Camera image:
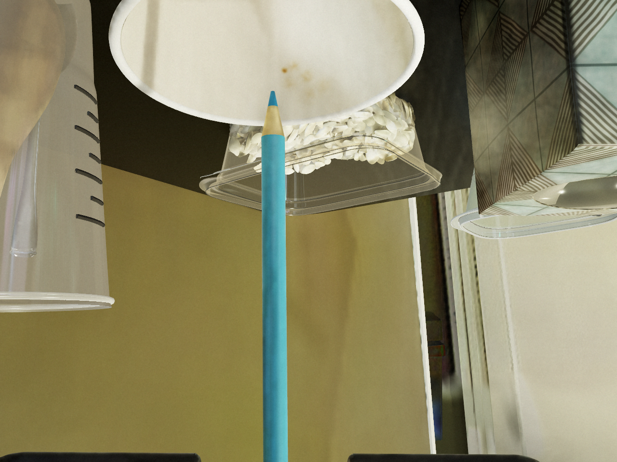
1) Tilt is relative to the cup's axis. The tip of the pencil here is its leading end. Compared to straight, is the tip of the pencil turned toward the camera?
Yes
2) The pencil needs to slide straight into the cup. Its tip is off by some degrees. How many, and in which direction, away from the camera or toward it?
5.9 degrees, toward the camera.
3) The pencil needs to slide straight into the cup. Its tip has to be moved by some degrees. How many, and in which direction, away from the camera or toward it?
5.9 degrees, away from the camera.
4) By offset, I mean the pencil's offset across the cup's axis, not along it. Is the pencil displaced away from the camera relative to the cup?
Yes
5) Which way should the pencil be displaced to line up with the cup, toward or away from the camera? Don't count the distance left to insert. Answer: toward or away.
toward
